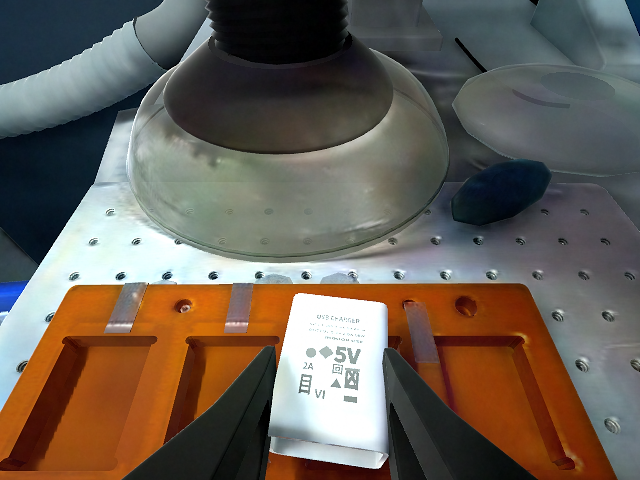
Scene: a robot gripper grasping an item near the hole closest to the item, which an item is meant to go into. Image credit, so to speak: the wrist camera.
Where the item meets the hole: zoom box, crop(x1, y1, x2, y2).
crop(200, 180, 500, 480)
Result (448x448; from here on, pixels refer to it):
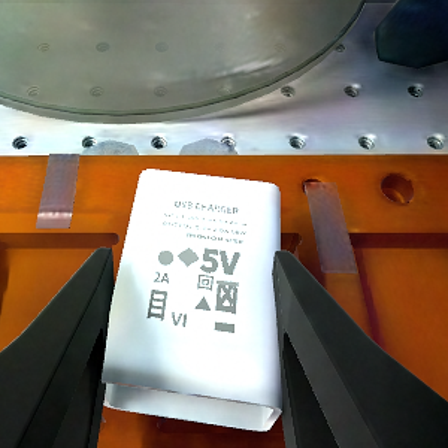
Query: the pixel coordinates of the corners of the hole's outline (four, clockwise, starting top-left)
[161, 231], [300, 231], [333, 434], [157, 434]
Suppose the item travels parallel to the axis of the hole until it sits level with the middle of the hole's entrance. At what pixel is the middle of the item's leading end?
[195, 319]
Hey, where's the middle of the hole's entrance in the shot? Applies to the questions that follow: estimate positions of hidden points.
[237, 321]
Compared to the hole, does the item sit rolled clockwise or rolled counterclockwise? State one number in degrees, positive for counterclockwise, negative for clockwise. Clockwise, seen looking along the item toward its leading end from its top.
-8
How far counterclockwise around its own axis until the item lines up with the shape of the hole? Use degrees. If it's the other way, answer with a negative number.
8
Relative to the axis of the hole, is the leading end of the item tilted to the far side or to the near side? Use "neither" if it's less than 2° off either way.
neither
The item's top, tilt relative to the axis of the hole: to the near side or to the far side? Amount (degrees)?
Far side, 1°
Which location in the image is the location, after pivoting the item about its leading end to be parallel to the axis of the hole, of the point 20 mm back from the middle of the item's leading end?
[199, 274]
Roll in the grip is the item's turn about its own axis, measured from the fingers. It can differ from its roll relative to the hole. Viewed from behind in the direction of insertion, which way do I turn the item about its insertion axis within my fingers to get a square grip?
Anticlockwise
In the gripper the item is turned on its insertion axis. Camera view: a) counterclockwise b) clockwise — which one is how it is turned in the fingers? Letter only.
b
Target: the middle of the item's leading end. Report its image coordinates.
[196, 307]
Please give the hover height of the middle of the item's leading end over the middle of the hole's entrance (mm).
8 mm
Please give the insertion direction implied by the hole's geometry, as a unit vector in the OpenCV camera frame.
[0.00, 0.66, 0.75]
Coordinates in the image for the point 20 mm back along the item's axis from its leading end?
[199, 273]
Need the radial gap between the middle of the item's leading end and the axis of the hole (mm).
10 mm
